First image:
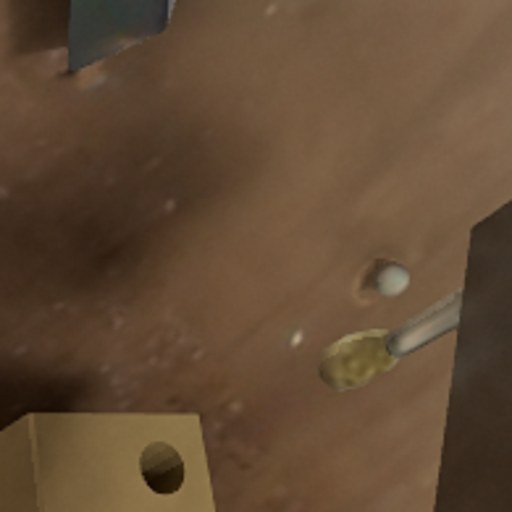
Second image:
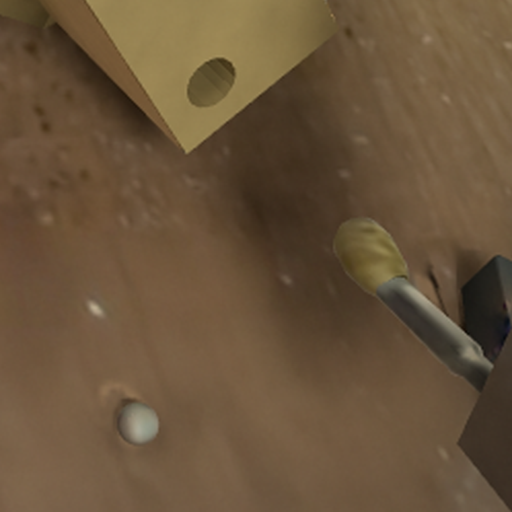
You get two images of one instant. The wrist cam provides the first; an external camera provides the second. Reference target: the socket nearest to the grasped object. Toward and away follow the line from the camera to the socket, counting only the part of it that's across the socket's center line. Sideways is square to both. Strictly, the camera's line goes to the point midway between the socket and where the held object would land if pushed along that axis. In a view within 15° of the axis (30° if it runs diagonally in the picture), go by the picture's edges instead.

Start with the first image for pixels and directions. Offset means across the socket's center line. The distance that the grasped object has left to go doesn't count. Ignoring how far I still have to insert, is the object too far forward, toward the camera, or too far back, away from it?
It's too far back.
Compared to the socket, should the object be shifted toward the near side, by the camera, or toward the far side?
Toward the near side, 1.6 mm.
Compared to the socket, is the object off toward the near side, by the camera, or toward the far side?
Toward the far side, 1.6 mm.
